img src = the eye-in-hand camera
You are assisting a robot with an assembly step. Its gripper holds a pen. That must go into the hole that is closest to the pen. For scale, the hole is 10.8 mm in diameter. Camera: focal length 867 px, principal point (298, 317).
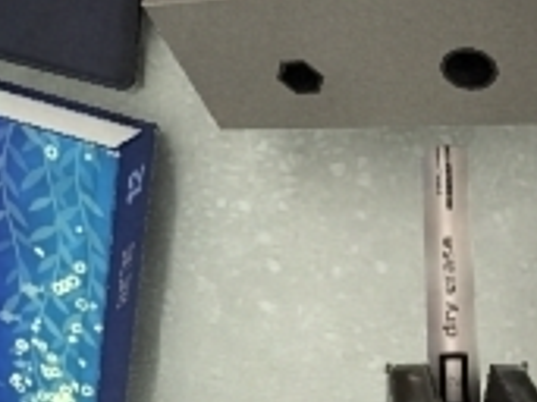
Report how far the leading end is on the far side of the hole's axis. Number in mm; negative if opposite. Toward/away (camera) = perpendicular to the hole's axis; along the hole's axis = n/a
+1.8
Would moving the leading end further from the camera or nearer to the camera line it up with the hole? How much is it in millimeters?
1.8 mm nearer
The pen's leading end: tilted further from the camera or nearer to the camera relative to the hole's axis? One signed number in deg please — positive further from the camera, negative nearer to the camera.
-5
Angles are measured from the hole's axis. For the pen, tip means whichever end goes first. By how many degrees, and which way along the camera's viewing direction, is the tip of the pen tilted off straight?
5° toward the camera
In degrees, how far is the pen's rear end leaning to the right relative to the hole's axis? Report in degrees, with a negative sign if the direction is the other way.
+15
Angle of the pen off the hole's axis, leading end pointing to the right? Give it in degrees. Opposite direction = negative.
-15
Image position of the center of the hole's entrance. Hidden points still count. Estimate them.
(469, 69)
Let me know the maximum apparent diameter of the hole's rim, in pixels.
48
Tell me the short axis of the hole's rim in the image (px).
34
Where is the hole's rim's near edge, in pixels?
(473, 52)
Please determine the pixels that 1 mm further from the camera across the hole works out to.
3.1
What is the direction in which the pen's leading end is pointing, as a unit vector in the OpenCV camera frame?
[0.02, -0.93, 0.36]
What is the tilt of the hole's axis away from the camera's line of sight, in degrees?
47
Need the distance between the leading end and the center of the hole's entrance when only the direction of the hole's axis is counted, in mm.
24.0
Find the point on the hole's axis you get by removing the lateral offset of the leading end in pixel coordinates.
(446, 151)
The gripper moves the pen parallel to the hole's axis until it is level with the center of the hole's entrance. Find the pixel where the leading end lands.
(466, 74)
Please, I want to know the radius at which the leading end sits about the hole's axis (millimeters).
1.9
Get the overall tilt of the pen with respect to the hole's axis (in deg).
16
